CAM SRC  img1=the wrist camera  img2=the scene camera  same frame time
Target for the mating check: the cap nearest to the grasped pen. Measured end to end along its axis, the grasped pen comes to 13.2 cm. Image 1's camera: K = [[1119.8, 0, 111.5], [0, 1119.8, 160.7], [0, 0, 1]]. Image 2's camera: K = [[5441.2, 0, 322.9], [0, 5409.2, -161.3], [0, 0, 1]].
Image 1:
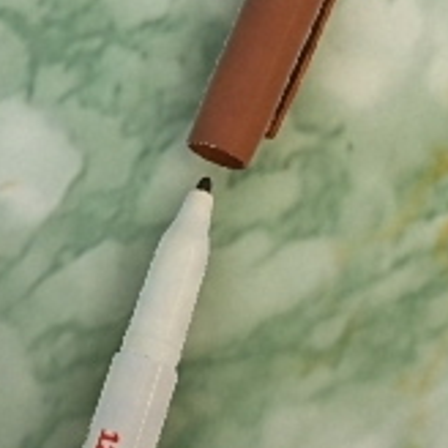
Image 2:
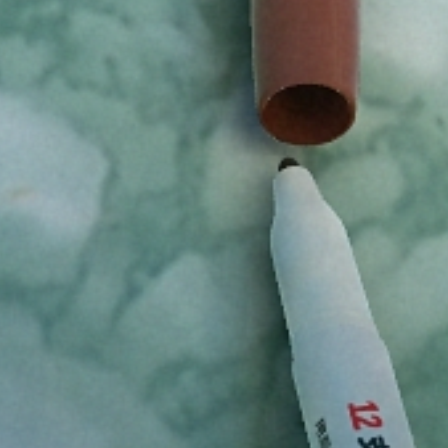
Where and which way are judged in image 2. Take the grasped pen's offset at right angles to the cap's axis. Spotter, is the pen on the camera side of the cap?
No

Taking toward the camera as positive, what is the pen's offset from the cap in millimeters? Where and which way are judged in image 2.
-4.4 mm

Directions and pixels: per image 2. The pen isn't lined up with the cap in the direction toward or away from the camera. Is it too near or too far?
Too far

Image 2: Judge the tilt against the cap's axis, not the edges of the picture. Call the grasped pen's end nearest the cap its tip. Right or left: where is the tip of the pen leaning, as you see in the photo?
left

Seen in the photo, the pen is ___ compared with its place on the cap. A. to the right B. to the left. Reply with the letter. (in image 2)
B

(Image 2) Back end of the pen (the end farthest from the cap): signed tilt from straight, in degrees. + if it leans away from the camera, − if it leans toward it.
-8°

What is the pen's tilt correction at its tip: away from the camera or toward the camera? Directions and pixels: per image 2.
The tip needs 8° toward the camera.
